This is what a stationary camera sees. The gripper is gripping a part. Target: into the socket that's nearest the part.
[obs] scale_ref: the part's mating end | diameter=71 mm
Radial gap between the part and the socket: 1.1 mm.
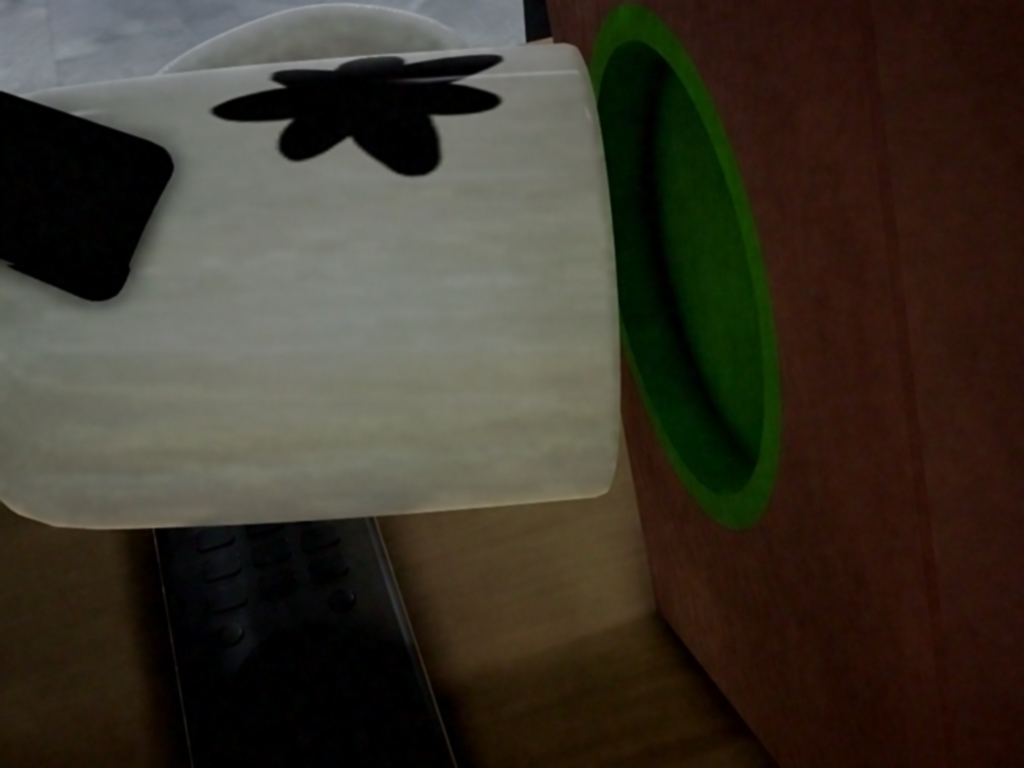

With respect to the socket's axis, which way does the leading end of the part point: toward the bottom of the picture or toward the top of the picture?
down
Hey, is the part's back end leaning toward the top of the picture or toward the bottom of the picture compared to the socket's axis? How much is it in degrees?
9° up
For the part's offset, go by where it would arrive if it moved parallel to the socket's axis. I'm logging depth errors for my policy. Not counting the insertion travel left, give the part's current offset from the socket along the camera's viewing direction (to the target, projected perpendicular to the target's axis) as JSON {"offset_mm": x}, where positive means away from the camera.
{"offset_mm": 1}
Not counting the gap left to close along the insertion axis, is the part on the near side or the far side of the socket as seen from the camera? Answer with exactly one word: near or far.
far
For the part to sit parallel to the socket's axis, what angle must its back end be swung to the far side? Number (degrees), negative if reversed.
-7
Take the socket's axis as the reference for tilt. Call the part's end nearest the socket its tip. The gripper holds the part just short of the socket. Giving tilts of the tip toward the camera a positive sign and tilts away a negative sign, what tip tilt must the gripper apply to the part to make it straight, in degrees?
-7°
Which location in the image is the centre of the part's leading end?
(588, 273)
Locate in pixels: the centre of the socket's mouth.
(668, 273)
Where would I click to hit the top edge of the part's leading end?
(572, 48)
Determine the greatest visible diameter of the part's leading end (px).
451
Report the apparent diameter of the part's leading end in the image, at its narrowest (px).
49
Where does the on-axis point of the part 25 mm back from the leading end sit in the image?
(431, 285)
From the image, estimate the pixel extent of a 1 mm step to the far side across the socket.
1.8
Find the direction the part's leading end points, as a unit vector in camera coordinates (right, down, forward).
[1.00, -0.08, 0.04]
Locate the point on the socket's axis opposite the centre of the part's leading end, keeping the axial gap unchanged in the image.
(594, 291)
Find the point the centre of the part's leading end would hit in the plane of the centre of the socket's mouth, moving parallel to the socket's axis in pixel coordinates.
(661, 255)
